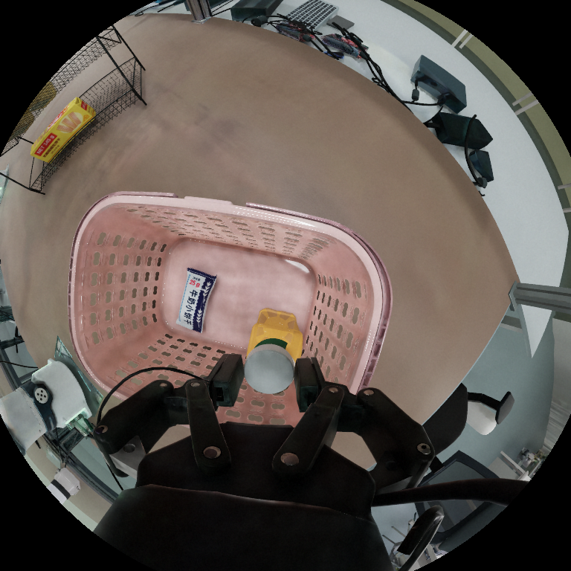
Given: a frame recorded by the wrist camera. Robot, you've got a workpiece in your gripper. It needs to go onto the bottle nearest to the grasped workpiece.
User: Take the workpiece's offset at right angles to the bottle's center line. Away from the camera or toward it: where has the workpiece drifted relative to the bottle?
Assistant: Toward it
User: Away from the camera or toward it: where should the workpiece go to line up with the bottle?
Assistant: Away from it
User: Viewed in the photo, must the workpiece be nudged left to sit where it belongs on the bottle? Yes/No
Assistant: No
